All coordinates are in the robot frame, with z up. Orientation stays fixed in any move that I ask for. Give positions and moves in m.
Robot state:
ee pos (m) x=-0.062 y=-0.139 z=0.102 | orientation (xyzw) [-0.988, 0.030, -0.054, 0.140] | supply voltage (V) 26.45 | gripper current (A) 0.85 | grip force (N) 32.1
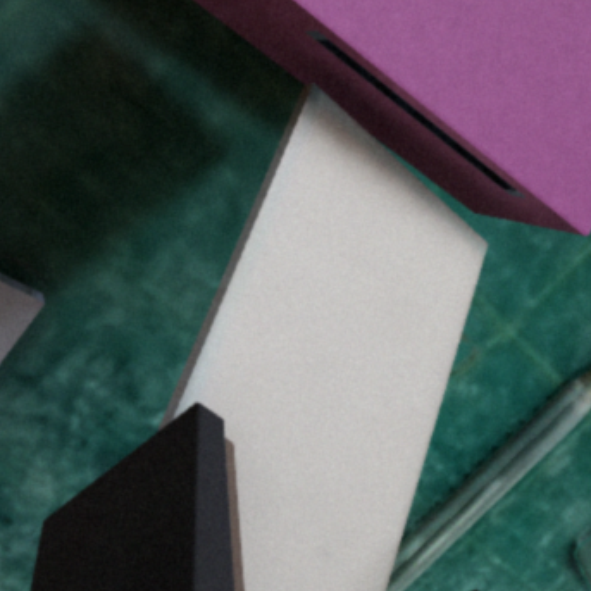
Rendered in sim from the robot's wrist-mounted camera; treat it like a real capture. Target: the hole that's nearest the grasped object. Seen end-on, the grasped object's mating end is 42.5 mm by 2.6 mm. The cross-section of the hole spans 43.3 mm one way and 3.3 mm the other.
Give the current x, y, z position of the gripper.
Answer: x=-0.062 y=-0.139 z=0.102
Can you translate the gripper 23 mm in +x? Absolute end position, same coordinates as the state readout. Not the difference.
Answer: x=-0.039 y=-0.139 z=0.102
